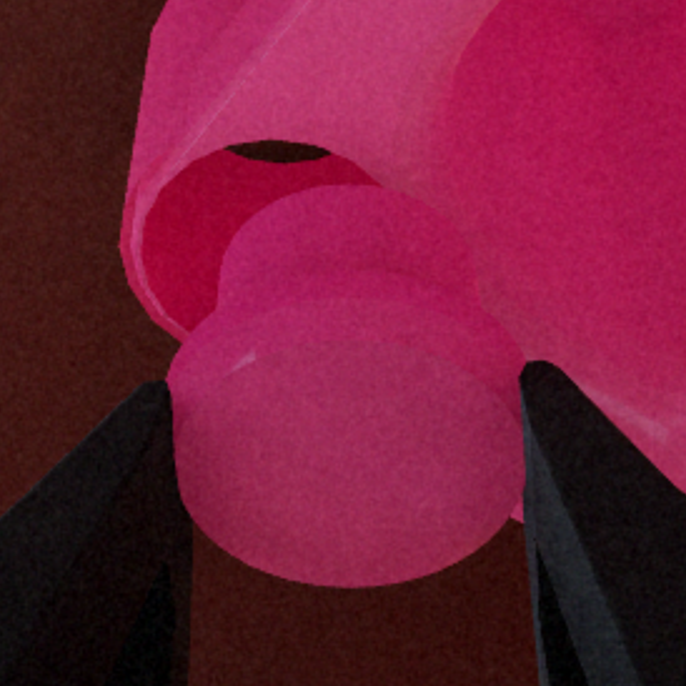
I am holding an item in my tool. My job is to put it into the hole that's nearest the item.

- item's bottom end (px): (348, 283)
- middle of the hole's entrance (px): (274, 252)
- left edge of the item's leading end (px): (219, 281)
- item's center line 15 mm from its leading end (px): (349, 418)
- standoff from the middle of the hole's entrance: 7.2 mm
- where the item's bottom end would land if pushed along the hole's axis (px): (347, 231)
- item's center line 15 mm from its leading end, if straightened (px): (350, 404)
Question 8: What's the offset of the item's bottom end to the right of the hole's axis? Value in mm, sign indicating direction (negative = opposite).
6.5
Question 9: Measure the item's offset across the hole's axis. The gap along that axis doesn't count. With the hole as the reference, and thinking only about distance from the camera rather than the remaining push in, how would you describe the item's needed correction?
Further from the camera
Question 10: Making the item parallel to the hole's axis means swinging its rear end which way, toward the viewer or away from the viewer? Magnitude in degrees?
toward, 6°
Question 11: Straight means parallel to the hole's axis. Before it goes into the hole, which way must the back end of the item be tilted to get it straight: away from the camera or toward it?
The back end must be tilted 6° toward the camera.
